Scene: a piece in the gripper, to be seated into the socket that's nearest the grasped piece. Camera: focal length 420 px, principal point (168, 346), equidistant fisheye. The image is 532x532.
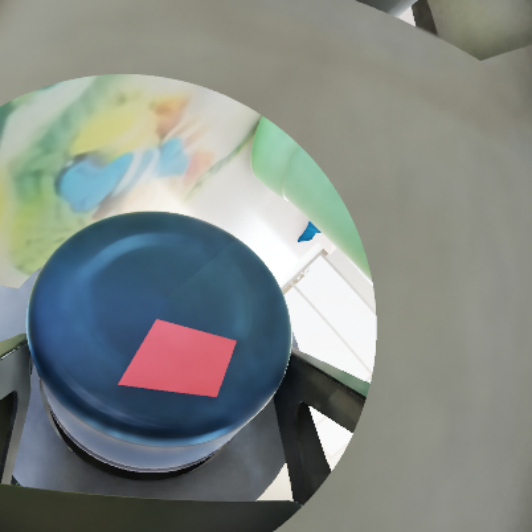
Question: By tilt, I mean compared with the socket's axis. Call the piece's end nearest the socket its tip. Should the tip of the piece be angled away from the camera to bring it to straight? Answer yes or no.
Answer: yes
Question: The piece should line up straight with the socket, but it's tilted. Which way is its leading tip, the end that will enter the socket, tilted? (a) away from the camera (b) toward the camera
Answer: b
